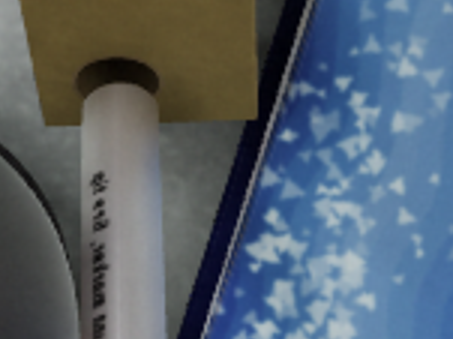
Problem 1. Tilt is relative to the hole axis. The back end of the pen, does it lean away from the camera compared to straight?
No
